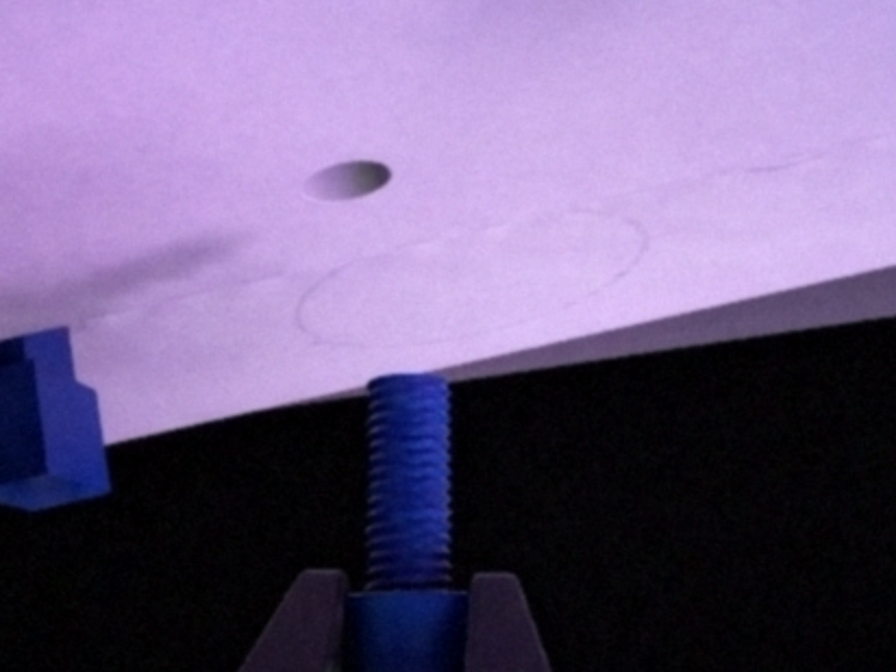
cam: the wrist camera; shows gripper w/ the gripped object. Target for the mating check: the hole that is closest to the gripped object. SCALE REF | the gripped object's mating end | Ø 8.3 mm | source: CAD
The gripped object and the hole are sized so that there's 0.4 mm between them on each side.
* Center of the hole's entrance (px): [346, 183]
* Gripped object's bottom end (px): [408, 383]
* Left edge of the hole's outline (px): [302, 192]
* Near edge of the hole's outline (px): [342, 164]
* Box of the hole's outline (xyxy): [302, 162, 390, 202]
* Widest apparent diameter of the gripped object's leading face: 84 px
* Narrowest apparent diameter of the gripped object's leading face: 20 px
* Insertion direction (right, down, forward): [-0.21, -0.94, 0.26]
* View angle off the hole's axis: 66°
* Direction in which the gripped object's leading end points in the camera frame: [-0.02, -0.97, 0.26]
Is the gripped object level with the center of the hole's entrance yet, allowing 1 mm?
No
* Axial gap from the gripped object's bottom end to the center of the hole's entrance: 0.0217 m
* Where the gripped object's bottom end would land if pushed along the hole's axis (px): [364, 180]
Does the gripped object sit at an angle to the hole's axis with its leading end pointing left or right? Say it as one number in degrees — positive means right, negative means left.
+11
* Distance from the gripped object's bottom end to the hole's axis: 0.0018 m
